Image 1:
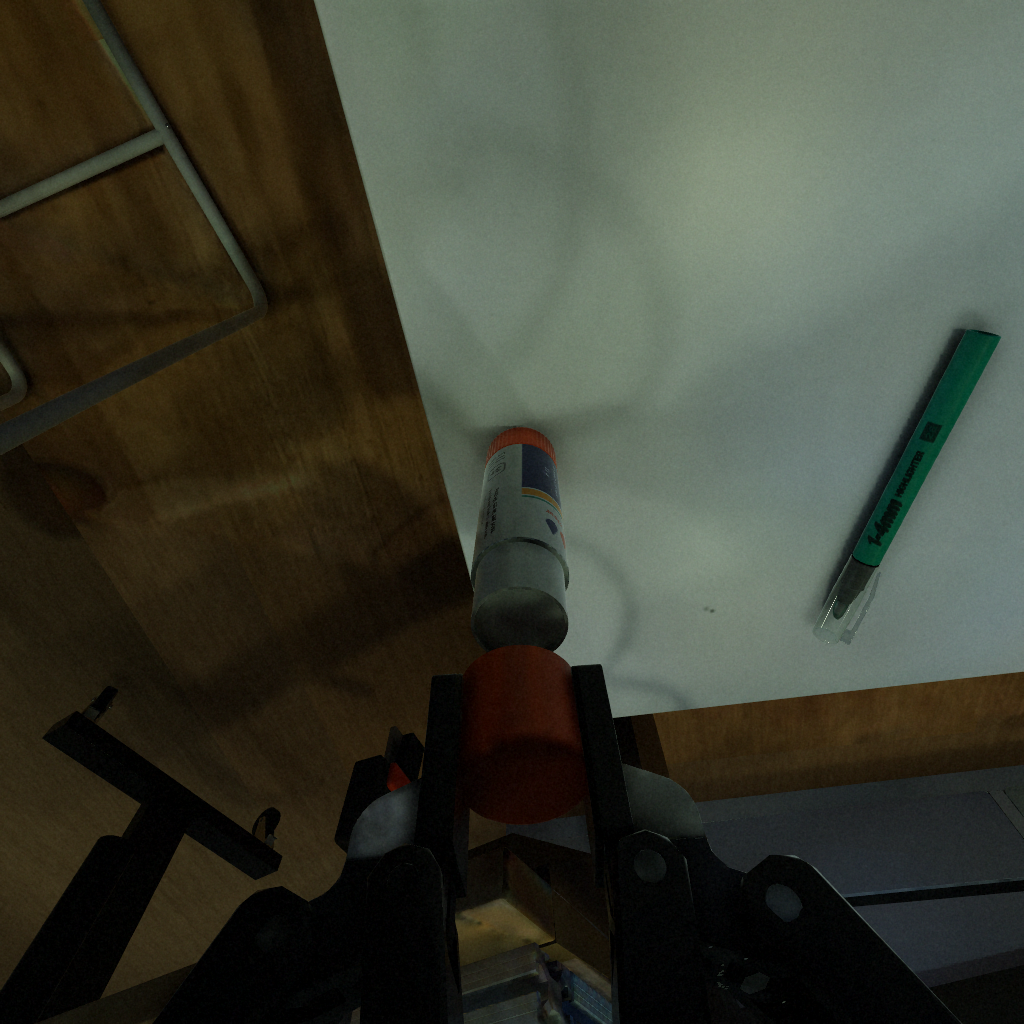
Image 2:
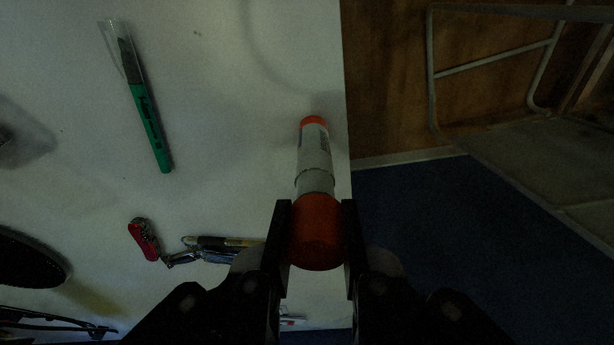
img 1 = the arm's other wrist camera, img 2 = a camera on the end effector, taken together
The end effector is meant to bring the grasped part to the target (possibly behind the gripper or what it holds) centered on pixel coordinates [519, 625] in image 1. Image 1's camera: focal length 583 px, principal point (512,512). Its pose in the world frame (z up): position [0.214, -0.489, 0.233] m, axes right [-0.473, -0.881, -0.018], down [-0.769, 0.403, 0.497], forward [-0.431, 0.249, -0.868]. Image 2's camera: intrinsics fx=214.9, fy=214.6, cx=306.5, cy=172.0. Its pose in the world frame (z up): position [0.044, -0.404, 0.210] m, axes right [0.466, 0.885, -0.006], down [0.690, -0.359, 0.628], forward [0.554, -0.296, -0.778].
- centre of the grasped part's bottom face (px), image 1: (518,689)
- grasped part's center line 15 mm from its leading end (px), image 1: (521,741)
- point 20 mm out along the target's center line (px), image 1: (518,687)
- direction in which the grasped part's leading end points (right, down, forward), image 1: [-0.03, -0.47, 0.88]
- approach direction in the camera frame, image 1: [0.02, -0.50, 0.87]
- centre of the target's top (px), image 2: (315,205)
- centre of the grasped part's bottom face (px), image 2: (316,211)
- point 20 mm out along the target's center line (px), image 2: (316,234)
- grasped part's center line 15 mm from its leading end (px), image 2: (316,236)
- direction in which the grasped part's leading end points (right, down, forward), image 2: [0.06, -0.65, 0.76]
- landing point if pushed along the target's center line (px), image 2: (316,195)
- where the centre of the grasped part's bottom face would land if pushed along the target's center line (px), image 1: (519,652)

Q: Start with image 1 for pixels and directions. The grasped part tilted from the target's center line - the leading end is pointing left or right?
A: left

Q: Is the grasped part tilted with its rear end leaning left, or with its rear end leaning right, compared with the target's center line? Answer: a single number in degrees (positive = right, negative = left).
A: 3

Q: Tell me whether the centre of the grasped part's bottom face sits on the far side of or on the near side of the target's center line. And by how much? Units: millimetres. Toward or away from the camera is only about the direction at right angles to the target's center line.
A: 8.8 mm to the far side

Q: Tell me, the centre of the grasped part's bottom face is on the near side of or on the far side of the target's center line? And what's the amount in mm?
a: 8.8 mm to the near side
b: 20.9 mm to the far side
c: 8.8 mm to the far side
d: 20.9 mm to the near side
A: c

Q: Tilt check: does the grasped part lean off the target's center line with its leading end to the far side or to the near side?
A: far side

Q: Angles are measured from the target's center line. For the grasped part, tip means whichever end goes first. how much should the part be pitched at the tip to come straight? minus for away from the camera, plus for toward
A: +2°
